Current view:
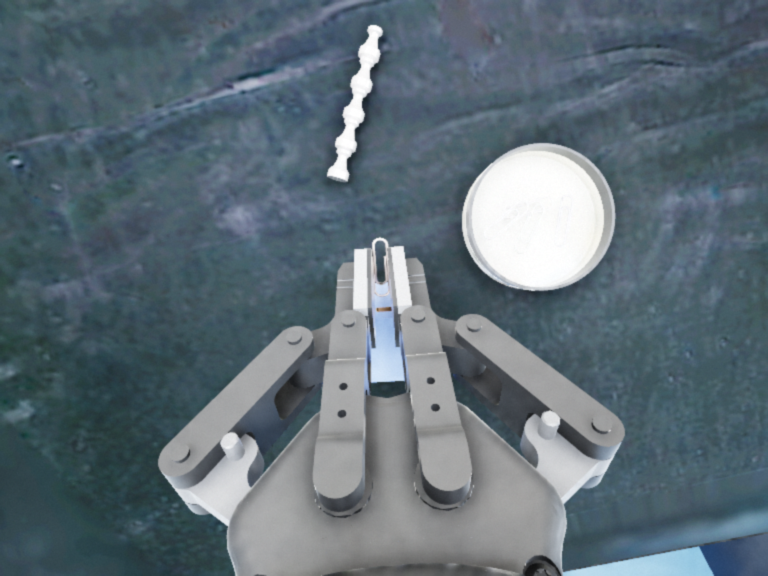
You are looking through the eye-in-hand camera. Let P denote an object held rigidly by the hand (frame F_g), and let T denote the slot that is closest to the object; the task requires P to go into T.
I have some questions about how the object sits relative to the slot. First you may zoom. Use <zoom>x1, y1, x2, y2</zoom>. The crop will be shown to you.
<zoom>350, 230, 450, 330</zoom>
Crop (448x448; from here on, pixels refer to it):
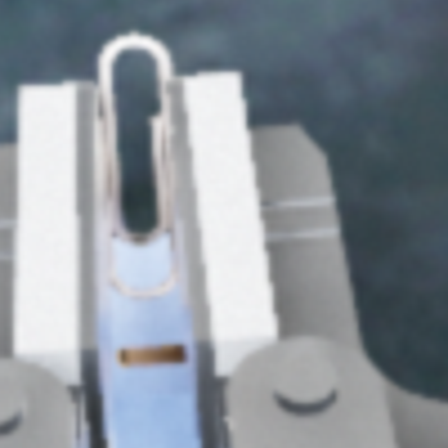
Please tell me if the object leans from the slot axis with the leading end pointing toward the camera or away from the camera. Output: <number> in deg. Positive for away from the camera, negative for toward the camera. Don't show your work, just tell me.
-1
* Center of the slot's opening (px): x=169, y=354
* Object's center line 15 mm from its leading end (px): x=136, y=164
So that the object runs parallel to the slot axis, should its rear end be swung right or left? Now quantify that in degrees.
1° right
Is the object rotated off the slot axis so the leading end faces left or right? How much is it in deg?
1° right
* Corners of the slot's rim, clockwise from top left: x=119, y=348, x=217, y=343, x=219, y=361, x=119, y=366
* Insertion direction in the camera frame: [0.04, 0.86, 0.51]
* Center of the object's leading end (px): x=146, y=300
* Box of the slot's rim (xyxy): [119, 343, 219, 366]
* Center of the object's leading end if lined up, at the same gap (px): x=167, y=309
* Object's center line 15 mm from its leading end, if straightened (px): x=139, y=165
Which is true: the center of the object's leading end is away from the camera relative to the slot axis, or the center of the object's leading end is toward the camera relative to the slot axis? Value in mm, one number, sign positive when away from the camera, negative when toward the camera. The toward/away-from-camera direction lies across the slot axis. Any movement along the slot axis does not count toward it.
+1.8
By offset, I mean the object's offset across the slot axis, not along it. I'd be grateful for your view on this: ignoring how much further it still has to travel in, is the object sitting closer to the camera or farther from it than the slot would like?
farther
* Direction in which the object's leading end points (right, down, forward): [0.06, 0.87, 0.50]
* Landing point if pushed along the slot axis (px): x=148, y=346
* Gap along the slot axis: 5.3 mm
